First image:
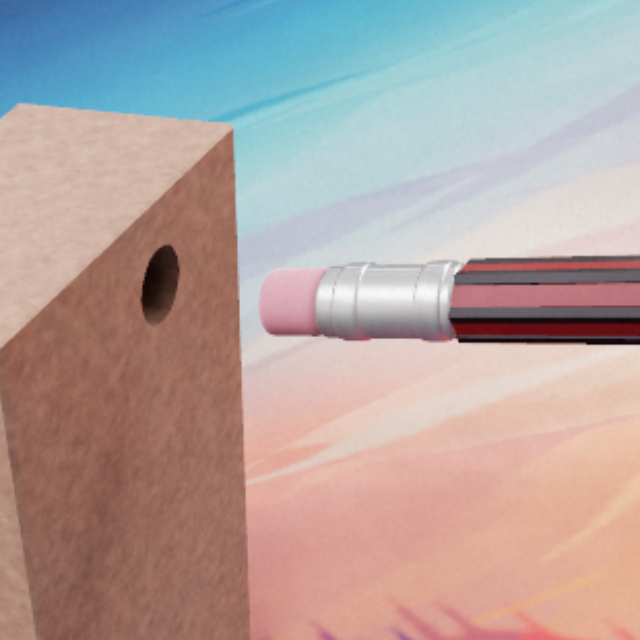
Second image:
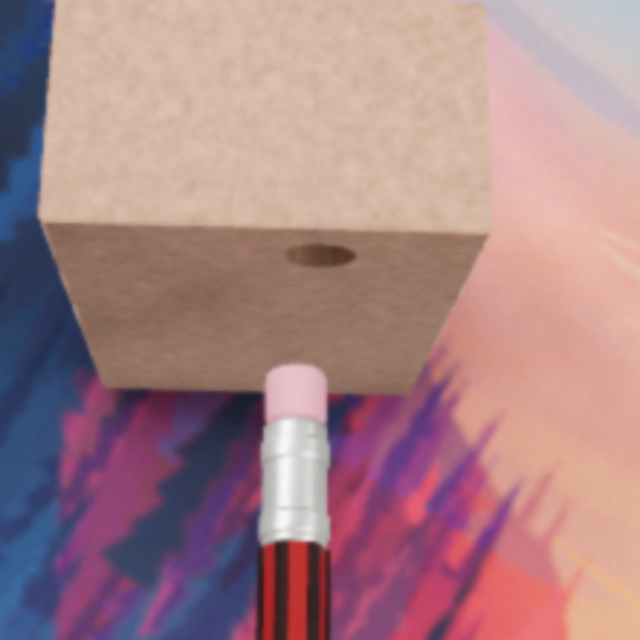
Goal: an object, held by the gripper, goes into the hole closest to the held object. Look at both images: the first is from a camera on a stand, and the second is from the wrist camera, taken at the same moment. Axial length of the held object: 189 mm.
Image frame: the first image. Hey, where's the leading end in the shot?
[270, 302]
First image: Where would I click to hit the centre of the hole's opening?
[160, 285]
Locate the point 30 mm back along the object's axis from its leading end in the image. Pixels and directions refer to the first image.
[542, 300]
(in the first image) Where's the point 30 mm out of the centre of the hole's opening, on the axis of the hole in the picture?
[406, 323]
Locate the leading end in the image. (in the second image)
[296, 373]
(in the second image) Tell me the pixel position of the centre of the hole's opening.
[319, 256]
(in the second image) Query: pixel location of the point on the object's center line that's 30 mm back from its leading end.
[293, 616]
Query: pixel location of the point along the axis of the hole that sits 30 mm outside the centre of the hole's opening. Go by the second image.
[315, 495]
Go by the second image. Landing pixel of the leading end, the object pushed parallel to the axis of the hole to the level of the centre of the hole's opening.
[297, 251]
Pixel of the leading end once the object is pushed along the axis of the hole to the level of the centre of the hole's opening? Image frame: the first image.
[148, 283]
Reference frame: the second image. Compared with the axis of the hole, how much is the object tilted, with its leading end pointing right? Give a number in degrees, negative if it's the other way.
0
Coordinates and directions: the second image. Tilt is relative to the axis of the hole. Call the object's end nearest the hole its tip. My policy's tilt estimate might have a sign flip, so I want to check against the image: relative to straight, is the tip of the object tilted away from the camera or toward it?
The tip is tilted away from the camera.
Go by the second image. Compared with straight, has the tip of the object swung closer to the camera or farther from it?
farther
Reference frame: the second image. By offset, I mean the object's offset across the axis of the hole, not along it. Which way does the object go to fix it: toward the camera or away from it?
Away from the camera, 1.8 mm.
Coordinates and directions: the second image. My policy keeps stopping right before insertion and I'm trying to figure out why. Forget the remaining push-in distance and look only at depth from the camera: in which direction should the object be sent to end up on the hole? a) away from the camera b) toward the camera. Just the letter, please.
a
